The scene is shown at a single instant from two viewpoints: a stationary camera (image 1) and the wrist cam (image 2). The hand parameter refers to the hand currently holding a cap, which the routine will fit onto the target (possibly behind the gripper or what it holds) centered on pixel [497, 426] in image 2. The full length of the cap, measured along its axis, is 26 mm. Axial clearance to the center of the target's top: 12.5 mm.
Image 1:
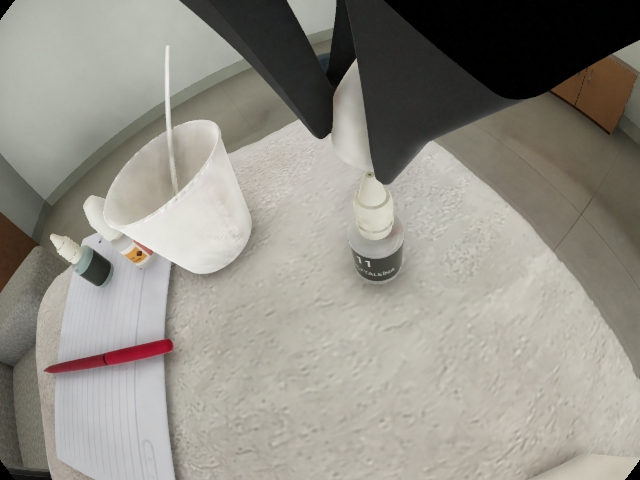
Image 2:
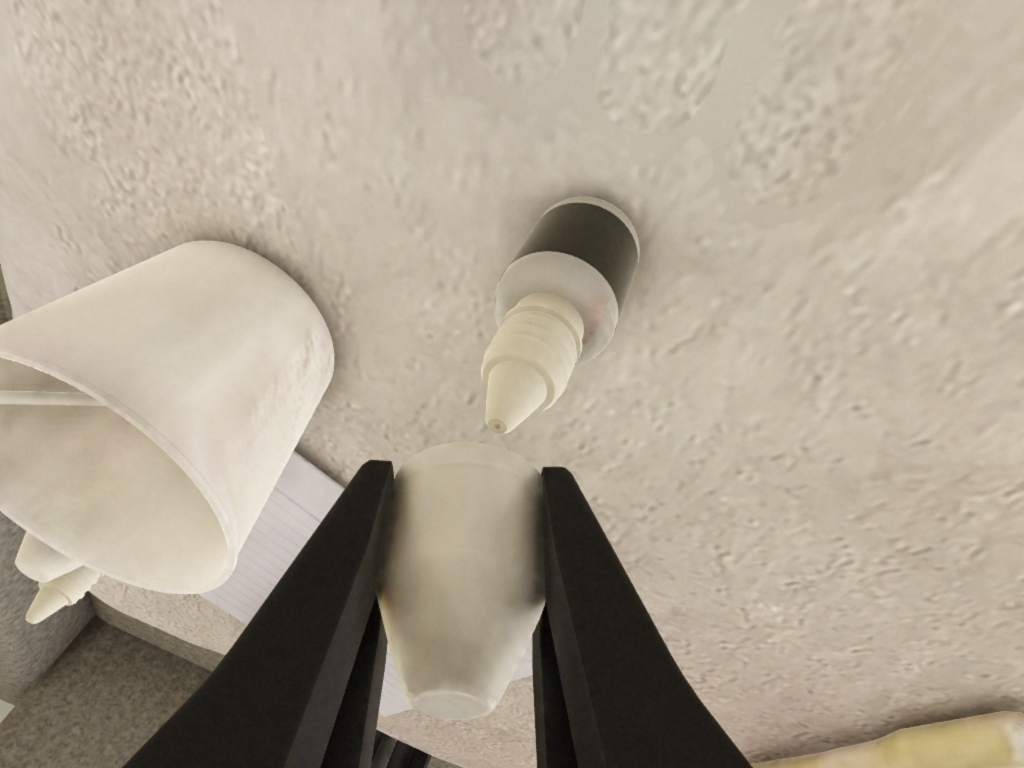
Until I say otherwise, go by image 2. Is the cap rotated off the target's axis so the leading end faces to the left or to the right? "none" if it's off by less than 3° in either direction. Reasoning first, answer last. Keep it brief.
Leading end at (470, 492)
20 mm back along its center line: (456, 647)
If it were straight, that would be at (408, 635)
The difference has a component of 49.0 px to the right
At about 9.7 px/mm, that's 49.0 / 9.7 = 5.1 mm
Its tail end leans asin(5.1 / 20) = 15° that way, so its leading end points to the left
So: left
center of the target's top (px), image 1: (370, 174)
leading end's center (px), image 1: (367, 142)
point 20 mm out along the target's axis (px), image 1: (364, 118)
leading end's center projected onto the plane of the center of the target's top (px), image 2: (499, 427)
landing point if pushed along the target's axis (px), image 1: (370, 175)
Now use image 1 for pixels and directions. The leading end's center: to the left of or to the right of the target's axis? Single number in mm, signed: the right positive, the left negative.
0.2
